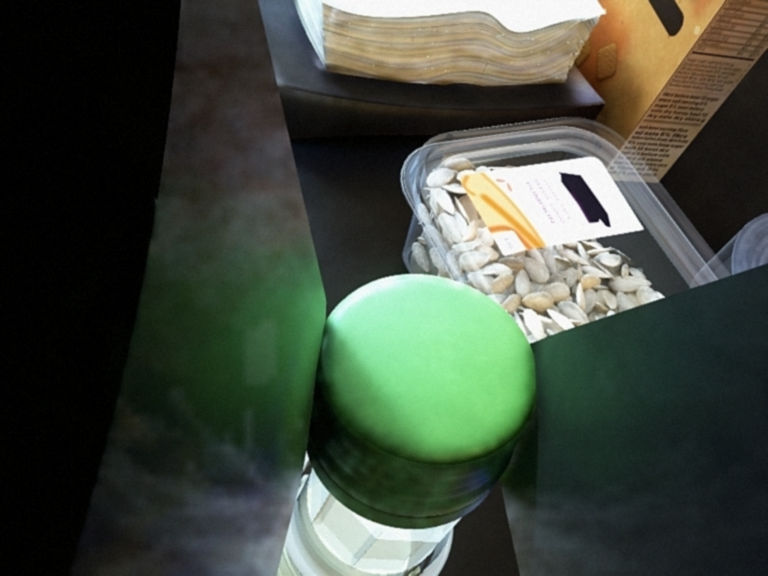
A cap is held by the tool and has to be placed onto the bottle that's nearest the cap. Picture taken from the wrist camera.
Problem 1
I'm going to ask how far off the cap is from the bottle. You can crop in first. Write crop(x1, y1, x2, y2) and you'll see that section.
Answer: crop(230, 266, 540, 576)
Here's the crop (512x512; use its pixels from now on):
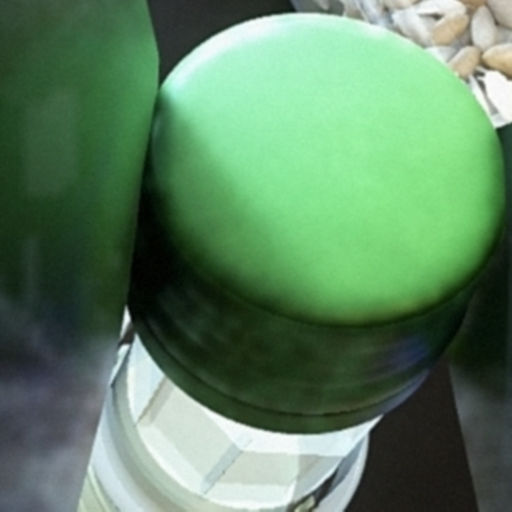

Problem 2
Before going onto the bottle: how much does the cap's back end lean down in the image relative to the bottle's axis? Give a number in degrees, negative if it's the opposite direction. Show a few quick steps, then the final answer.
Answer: Bottom at [289, 270]
10 mm back along its center line: [313, 204]
If it were straight, that would be at [330, 210]
The difference has a component of 4.7 px up in the image
At about 12.71 px/mm, that's 4.7 / 12.71 = 0.4 mm
Its back end leans asin(0.4 / 10) = 2° that way, so its bottom points down in the image
Final answer: -2

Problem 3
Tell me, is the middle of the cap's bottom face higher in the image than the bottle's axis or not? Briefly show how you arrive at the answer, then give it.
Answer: Bottom at [289, 270], bottle at [287, 328]
Gap along the axis ≈ 4.2 mm
Pushed straight on, it lands at [273, 293]
Its miss has a component of 33.7 px up in the image
Scale that way ≈ 11.98 px/mm
Offset = 33.7 / 11.98 = 2.8 mm
Final answer: yes

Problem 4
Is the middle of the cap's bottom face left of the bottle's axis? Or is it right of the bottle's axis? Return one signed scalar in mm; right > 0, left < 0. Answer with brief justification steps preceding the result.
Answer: Bottom at [289, 270], bottle at [287, 328]
Gap along the axis ≈ 4.2 mm
Pushed straight on, it lands at [273, 293]
Its miss has a component of 13.7 px left
Scale that way ≈ 12.33 px/mm
Offset = 13.7 / 12.33 = 1.1 mm
Final answer: -1.1

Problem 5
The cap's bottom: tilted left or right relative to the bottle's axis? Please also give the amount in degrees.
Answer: 7° right

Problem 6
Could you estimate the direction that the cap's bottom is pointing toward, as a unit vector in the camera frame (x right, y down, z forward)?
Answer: [-0.14, 0.61, 0.78]
